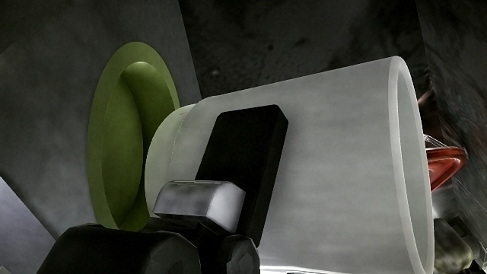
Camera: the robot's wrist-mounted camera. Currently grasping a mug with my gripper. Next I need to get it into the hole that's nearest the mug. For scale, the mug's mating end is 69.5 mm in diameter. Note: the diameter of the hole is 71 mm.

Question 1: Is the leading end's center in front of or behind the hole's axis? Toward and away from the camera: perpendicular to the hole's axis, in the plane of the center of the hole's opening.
Behind
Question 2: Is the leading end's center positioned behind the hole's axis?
Yes
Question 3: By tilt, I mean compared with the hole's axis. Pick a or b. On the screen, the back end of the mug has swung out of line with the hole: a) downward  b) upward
b
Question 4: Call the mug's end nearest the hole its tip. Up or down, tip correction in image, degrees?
Up 4°
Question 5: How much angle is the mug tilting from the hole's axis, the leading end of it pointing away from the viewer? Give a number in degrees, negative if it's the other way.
23
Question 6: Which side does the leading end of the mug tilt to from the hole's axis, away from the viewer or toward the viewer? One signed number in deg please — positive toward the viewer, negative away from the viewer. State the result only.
-23
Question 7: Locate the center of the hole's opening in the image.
(149, 151)
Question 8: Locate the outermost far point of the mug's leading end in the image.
(240, 176)
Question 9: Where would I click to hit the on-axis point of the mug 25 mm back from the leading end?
(249, 177)
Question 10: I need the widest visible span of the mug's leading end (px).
154
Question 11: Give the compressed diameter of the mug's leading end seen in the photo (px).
98
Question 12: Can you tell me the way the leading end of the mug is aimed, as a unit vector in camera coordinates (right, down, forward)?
[-0.85, 0.12, 0.52]
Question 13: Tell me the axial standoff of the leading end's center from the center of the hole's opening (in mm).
16.7
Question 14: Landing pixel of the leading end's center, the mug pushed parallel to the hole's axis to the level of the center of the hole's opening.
(163, 180)
